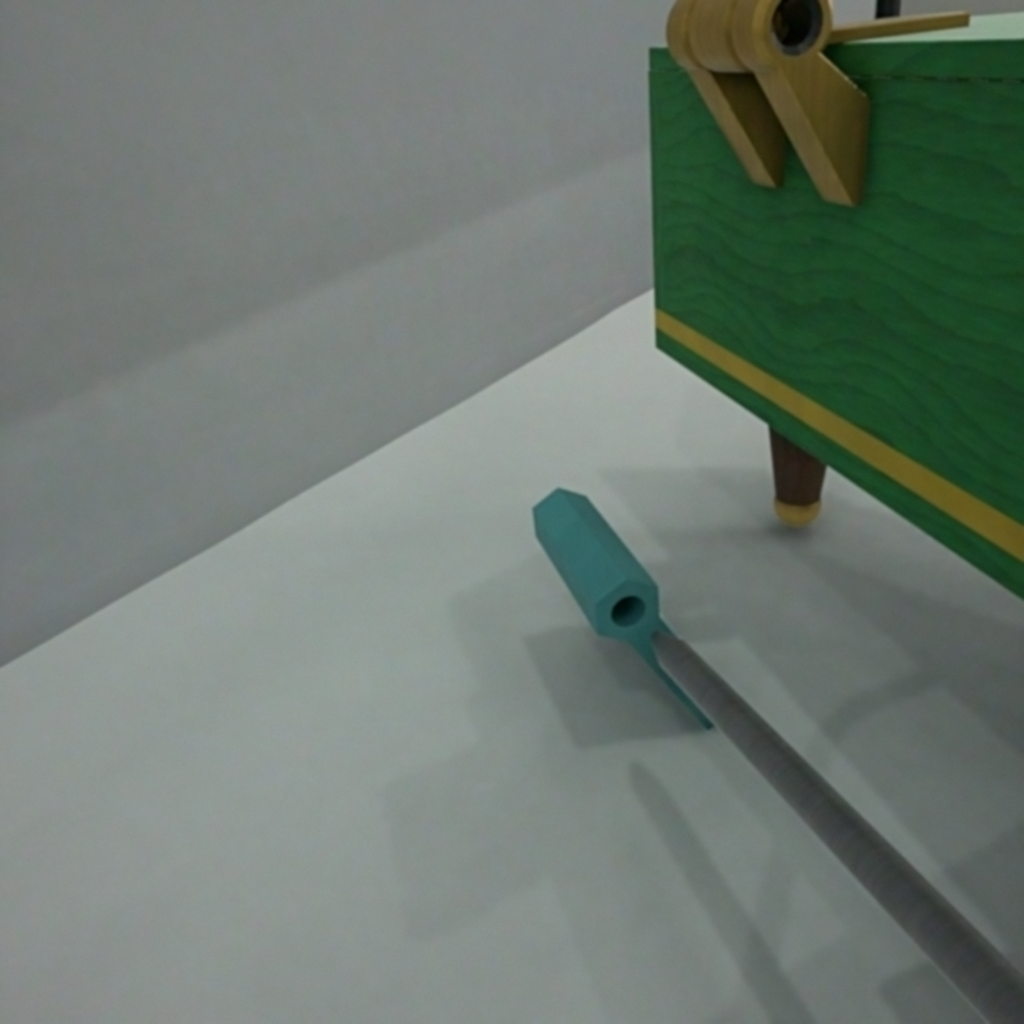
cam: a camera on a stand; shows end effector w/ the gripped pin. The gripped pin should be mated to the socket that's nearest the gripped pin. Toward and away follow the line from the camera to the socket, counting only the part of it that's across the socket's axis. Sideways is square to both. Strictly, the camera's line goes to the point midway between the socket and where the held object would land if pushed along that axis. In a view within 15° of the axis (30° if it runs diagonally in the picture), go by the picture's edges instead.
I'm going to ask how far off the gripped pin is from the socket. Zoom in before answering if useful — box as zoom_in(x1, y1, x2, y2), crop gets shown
zoom_in(570, 570, 750, 750)
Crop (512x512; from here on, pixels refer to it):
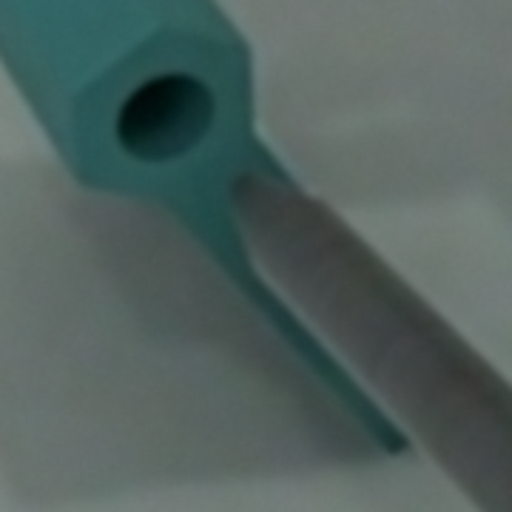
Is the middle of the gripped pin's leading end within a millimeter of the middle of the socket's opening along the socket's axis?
no
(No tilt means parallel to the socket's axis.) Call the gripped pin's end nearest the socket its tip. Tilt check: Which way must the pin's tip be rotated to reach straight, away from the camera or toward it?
The tip must be rotated 4.1° toward the camera.
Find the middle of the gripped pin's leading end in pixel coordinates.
(243, 187)
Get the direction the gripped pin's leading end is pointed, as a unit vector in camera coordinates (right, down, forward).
[-0.30, -0.33, 0.90]
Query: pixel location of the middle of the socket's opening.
(165, 118)
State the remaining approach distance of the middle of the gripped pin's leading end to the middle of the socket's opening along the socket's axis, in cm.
0.72 cm
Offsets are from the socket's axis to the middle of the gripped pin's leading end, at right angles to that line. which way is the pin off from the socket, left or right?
right
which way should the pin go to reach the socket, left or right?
left
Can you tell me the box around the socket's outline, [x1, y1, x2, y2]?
[116, 73, 214, 162]
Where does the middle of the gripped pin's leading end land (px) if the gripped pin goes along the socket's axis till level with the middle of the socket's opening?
(199, 126)
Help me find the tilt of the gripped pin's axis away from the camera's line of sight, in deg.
38.1
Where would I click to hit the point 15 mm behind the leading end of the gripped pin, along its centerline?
(357, 305)
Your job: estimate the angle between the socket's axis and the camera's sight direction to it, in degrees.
39.7
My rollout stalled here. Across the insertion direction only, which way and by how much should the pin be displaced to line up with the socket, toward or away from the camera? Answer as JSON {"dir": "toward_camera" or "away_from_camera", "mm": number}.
{"dir": "toward_camera", "mm": 2.2}
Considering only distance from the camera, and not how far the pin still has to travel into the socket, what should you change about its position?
Move it closer to the camera
